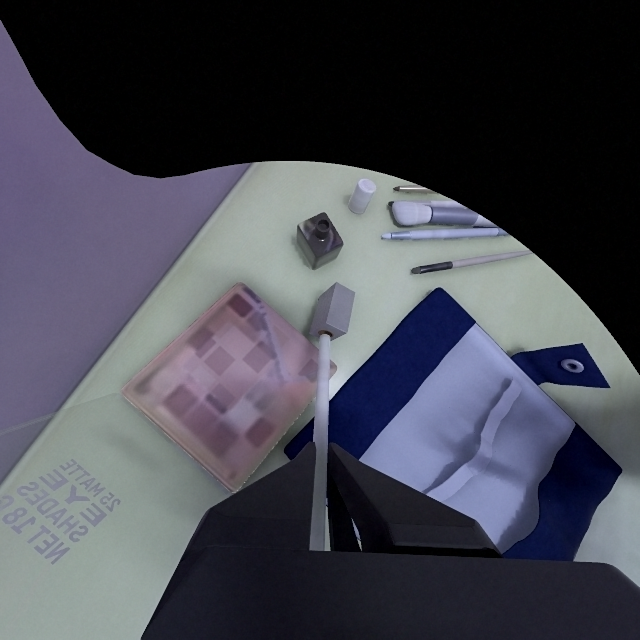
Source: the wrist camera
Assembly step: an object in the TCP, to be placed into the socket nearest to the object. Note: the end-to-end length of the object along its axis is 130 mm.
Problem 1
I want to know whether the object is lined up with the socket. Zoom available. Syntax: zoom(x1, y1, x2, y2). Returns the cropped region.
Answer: zoom(270, 310, 370, 410)
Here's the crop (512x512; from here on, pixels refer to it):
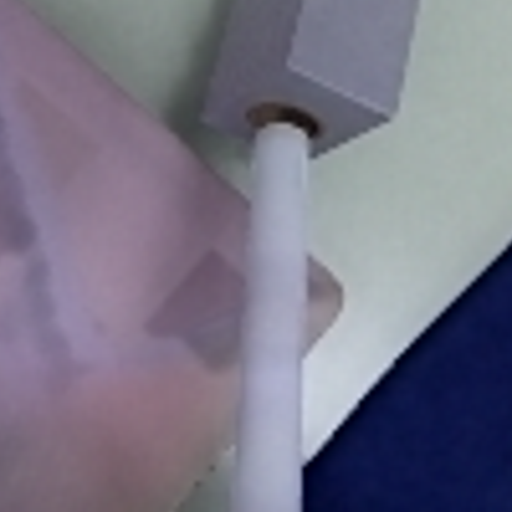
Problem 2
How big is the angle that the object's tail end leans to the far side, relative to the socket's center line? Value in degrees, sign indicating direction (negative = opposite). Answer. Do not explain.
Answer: -13.1
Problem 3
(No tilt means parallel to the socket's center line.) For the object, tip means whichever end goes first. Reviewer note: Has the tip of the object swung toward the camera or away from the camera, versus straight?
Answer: The tip has swung 13.1° away from the camera.
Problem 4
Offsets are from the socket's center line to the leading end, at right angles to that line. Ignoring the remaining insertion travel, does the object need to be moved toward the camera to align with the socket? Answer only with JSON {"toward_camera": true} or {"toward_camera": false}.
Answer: {"toward_camera": false}
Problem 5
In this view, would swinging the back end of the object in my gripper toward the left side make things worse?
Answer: No
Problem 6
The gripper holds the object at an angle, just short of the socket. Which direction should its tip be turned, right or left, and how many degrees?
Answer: Right, 8.9 degrees
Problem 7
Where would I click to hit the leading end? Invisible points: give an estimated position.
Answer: (282, 134)
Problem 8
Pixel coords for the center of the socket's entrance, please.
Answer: (285, 122)
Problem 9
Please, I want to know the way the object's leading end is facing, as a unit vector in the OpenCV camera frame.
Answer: [0.05, -0.75, 0.66]
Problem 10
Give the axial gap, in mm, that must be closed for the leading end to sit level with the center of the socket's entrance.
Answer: 3.4 mm
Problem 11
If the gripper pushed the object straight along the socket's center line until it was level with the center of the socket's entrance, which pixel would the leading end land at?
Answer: (287, 111)
